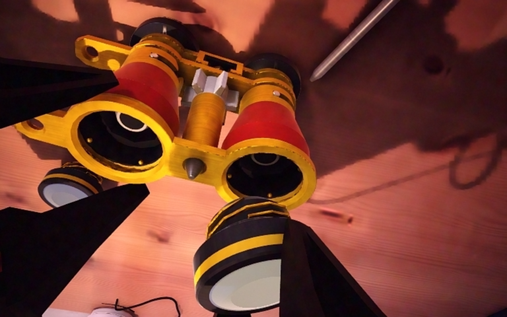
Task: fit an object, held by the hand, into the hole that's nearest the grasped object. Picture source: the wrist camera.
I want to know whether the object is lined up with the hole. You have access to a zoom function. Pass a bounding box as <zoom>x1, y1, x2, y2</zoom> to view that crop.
<zoom>180, 80, 400, 300</zoom>
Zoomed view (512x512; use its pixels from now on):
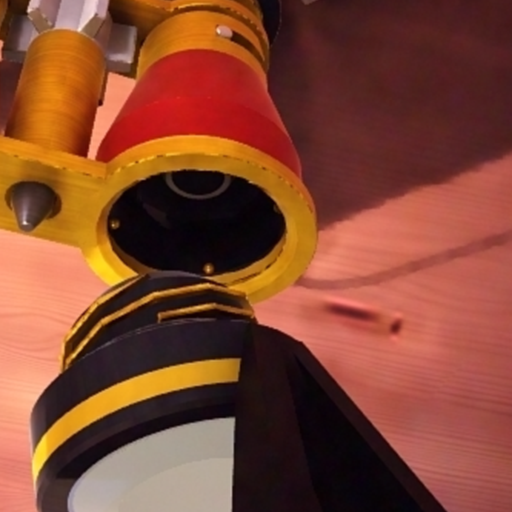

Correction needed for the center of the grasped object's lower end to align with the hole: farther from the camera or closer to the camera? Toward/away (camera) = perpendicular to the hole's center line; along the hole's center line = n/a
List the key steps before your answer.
Leading end at [152, 314], hole at [195, 241]
Gap along the axis ≈ 23.5 mm
Pushed straight in, it lands at [160, 226]
Its miss has a component of 13.0 px closer to the camera
Scale that way ≈ 2.98 px/mm
Offset = 13.0 / 2.98 = 4.4 mm
Answer: Farther

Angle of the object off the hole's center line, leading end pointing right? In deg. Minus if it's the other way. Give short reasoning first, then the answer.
Leading end at [152, 314]
30 mm back along its center line: [186, 454]
If it were straight, that would be at [140, 457]
The difference has a component of 45.7 px right
At about 5.81 px/mm, that's 45.7 / 5.81 = 7.9 mm
Its tail end leans asin(7.9 / 30) = 15° that way, so its leading end points left
Answer: -15

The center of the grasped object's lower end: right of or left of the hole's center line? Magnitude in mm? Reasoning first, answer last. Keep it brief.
Leading end at [152, 314], hole at [195, 241]
Gap along the axis ≈ 23.5 mm
Pushed straight in, it lands at [160, 226]
Its miss has a component of 36.0 px left
Scale that way ≈ 4.5 px/mm
Offset = 36.0 / 4.5 = 8.0 mm
Answer: 8.0 mm left

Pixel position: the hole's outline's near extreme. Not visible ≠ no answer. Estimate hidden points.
[202, 170]

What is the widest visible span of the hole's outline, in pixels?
196

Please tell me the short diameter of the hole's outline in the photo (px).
128

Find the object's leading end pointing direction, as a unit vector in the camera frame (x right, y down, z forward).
[-0.21, -0.69, 0.69]

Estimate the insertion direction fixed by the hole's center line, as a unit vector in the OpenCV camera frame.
[0.06, -0.70, 0.71]

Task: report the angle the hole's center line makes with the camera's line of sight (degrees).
49
